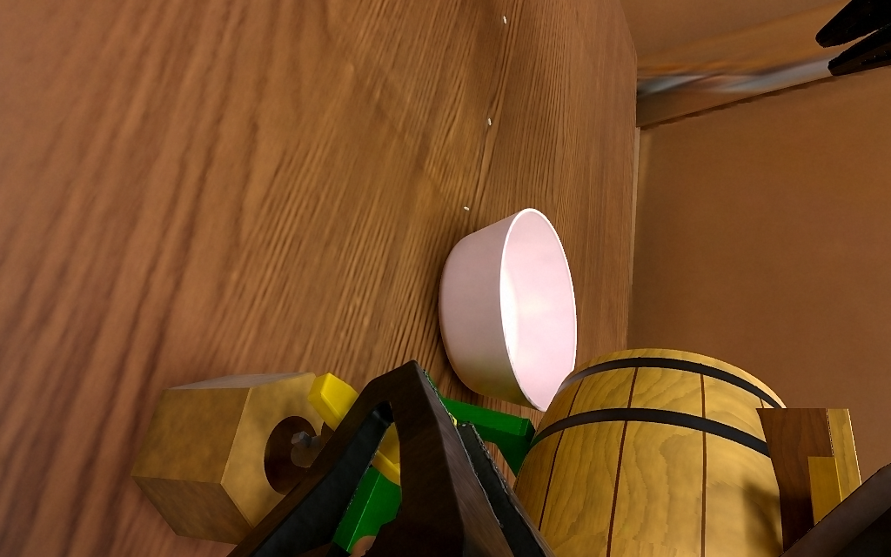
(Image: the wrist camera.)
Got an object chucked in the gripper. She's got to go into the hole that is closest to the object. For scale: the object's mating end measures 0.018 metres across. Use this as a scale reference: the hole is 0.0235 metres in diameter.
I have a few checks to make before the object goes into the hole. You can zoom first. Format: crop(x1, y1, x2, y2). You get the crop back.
crop(200, 357, 400, 557)
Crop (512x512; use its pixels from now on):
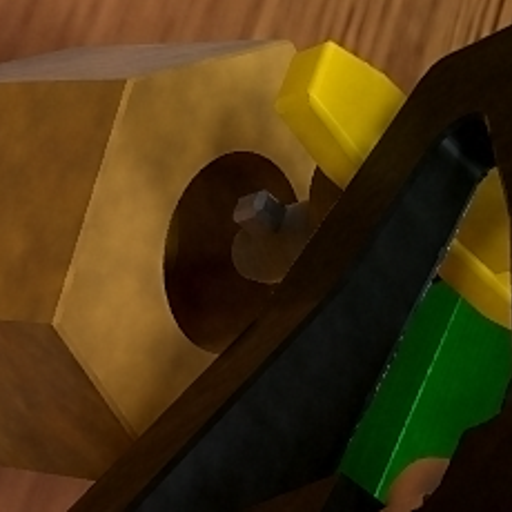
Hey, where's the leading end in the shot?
(248, 254)
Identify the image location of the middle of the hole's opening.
(237, 251)
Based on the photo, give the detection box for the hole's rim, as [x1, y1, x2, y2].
[163, 151, 303, 354]
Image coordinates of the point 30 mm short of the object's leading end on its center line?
(444, 194)
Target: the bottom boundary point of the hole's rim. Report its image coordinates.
(225, 354)
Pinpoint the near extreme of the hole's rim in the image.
(164, 247)
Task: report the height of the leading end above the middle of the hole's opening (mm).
3.2 mm
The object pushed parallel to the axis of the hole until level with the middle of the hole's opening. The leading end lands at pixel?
(227, 253)
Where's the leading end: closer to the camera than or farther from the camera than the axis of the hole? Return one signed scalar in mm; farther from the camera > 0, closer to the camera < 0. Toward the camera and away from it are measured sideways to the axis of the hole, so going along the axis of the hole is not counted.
-1.5
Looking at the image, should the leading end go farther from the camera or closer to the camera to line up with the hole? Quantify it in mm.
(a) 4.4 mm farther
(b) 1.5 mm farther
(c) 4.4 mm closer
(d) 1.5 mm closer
b
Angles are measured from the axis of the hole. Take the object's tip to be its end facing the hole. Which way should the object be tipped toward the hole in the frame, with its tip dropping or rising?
rising
